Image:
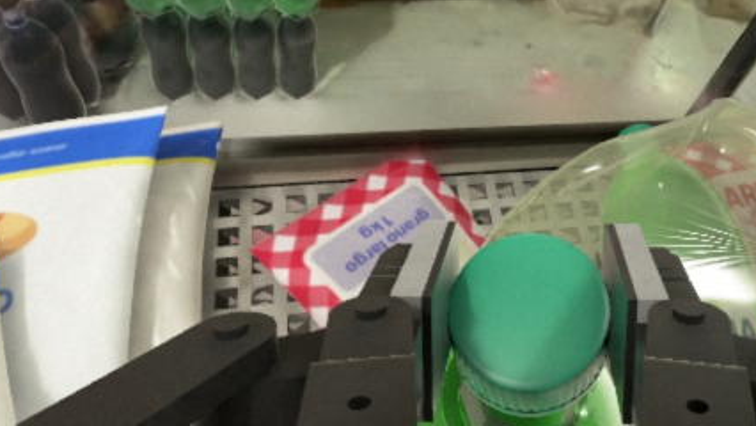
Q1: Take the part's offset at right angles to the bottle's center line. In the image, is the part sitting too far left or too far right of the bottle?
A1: Left
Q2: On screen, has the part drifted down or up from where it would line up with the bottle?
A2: Up
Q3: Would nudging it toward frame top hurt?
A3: Yes
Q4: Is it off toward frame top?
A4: Yes
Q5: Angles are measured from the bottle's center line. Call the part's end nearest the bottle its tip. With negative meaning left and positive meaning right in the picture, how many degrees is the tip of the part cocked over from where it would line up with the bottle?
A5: 14°
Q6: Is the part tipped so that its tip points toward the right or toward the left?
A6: Its tip points toward the right.
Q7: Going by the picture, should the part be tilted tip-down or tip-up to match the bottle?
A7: tip-down
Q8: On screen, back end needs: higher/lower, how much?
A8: Higher, 3°
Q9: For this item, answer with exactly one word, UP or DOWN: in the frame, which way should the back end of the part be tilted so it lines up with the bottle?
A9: UP
